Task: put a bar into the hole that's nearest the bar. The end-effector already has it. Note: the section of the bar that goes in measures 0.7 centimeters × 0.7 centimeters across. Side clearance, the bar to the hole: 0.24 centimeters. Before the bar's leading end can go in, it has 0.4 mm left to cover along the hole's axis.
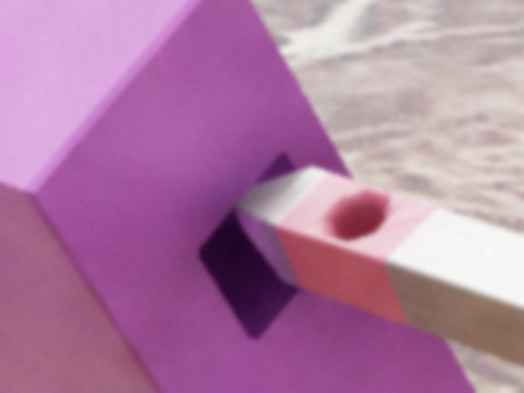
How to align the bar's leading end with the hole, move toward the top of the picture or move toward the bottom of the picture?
Down

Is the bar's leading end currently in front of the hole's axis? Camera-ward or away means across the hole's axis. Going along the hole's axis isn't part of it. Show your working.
Leading end at [246, 206], hole at [268, 247]
Gap along the axis ≈ 0.4 mm
Pushed straight in, it lands at [243, 205]
Its miss has a component of 37.7 px toward the viewer
Scale that way ≈ 8.34 px/mm
Offset = 37.7 / 8.34 = 4.5 mm
So: Yes

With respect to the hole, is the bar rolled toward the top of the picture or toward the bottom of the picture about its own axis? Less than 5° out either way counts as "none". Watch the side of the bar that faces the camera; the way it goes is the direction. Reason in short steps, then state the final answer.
Across its leading end, its midline runs from [232, 221] to [261, 192]
Matched to the hole, that would run from [233, 223] to [260, 190]
So it's rolled about 7° toward the top of the picture
So: Up

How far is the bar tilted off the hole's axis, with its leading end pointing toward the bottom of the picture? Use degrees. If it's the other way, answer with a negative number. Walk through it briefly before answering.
Leading end at [246, 206]
20 mm back along its center line: [425, 267]
If it were straight, that would be at [423, 267]
The difference has a component of 0.8 px toward the top of the picture
At about 12.92 px/mm, that's 0.8 / 12.92 = 0.1 mm
Its tail end leans asin(0.1 / 20) = 0° that way
So: 0

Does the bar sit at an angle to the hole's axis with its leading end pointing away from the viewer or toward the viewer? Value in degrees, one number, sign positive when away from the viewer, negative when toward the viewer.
0

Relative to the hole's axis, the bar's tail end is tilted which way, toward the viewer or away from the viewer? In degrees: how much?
0°
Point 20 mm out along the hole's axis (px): [444, 309]
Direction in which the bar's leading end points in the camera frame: [-0.64, -0.32, 0.70]
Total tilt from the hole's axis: 1°
